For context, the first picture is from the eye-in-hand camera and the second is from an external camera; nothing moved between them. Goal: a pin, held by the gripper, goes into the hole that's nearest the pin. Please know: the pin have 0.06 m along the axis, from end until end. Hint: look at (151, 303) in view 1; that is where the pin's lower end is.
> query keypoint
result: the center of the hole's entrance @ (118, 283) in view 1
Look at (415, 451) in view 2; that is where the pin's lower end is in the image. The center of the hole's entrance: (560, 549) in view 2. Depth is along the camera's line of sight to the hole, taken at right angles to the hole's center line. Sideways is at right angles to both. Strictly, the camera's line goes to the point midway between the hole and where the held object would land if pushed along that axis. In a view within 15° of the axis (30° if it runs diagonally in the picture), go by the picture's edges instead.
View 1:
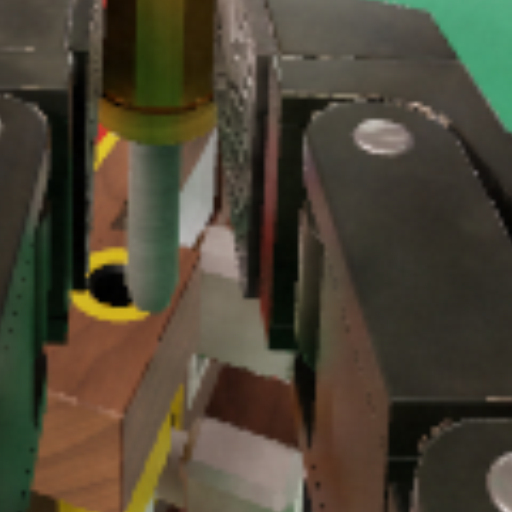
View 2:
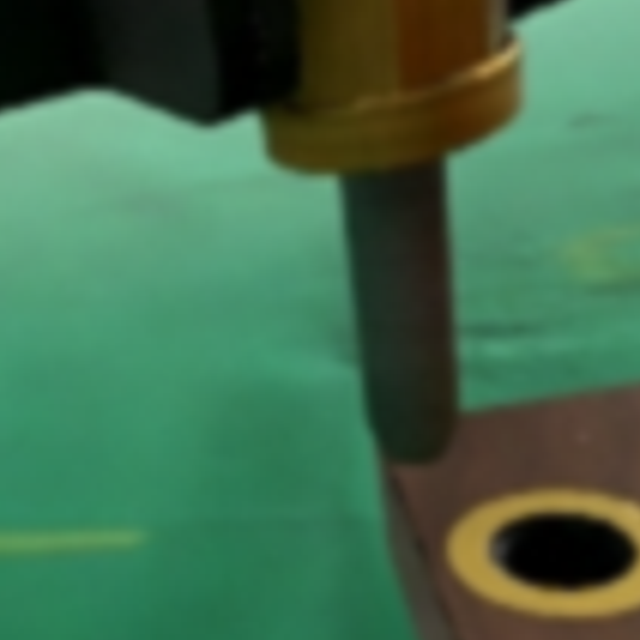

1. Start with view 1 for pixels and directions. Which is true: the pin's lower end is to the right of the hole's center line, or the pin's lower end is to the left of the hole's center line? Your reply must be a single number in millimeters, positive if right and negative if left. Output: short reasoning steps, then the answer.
Leading end at (151, 303), hole at (118, 283)
Gap along the axis ≈ 4.6 mm
Pushed straight in, it lands at (150, 337)
Its miss has a component of 32.8 px right
Scale that way ≈ 8.21 px/mm
Offset = 32.8 / 8.21 = 4.0 mm
Answer: +4.0
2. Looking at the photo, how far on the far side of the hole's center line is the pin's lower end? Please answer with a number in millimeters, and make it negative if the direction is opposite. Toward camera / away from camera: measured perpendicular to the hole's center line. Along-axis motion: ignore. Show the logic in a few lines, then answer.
View 1: leading end at (151, 303), hole at (118, 283)
View 2: leading end at (415, 451), hole at (560, 549)
Let g be the gap along the axis, d the offset away from view 1's camera, and s the offset to the right in view 1
s ≈ 4.0 mm
In view 1 it looks -2.0 mm out along the axis: 0.78 g + 0.62 d - 0.01 s = -2.0
In view 2 it looks 6.7 mm out along the axis: 0.78 g - 0.5 d - 0.36 s = 6.7
Solving: g = 4.7 mm, d = -9.0 mm
Answer: -9.0
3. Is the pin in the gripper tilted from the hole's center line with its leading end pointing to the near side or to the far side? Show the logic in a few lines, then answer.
Leading end at (151, 303)
30 mm back along its center line: (157, 63)
If it were straight, that would be at (157, 67)
The difference has a component of 4.0 px to the far side
At about 4.44 px/mm, that's 4.0 / 4.44 = 0.9 mm
Its top leans asin(0.9 / 30) = 2° that way, so its leading end points to the near side
Answer: near side
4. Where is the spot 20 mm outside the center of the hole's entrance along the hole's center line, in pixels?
(121, 139)
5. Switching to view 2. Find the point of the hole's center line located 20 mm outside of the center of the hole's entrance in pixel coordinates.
(552, 273)
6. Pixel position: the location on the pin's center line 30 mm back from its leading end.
(379, 29)
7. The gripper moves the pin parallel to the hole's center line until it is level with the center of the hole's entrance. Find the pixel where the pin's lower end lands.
(420, 503)
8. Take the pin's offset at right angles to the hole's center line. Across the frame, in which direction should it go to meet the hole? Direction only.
right
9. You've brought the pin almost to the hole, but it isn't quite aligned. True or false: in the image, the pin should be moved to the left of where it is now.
False
